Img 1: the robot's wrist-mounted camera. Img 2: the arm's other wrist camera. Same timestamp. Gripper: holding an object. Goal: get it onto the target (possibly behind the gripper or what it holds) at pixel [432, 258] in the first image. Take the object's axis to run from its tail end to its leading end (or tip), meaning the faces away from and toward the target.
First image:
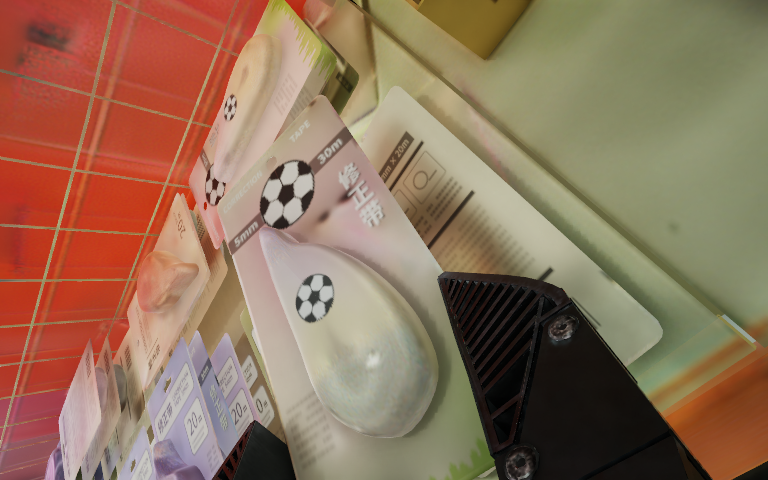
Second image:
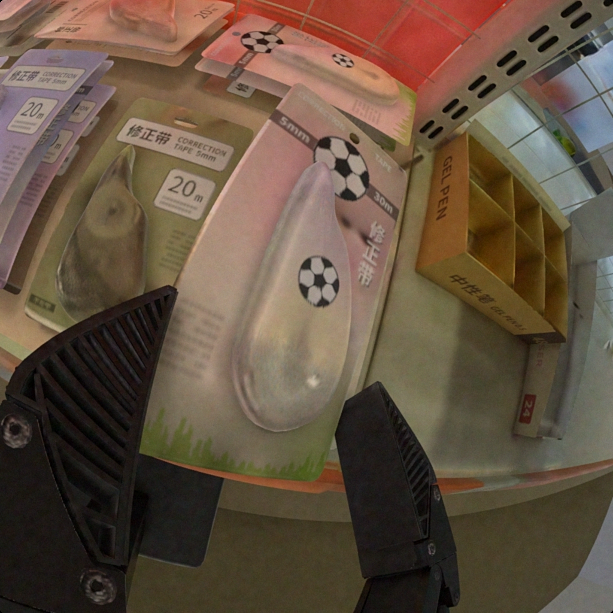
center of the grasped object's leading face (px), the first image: (328, 281)
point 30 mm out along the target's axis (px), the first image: (387, 255)
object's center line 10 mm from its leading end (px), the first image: (311, 275)
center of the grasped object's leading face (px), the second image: (305, 260)
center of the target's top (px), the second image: (303, 296)
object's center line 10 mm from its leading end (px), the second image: (322, 255)
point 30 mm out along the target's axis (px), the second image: (324, 287)
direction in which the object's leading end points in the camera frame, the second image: [-0.58, 0.05, 0.81]
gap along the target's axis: 49.8 mm
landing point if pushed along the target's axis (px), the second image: (276, 284)
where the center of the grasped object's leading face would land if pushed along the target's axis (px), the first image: (410, 281)
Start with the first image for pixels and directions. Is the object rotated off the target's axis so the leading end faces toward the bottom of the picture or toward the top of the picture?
down
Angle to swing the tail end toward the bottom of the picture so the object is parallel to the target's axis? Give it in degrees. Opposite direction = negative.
14
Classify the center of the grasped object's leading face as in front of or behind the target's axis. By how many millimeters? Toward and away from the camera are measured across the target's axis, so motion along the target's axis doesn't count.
12.4 mm behind
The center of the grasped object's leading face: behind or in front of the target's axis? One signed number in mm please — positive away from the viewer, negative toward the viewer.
12.4
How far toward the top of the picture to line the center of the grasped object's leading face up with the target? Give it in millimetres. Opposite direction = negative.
10.7
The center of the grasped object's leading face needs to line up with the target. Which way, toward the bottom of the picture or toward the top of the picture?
up
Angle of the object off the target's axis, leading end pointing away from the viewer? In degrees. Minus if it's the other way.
11
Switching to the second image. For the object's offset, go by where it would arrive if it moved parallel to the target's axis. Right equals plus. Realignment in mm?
15.3 mm
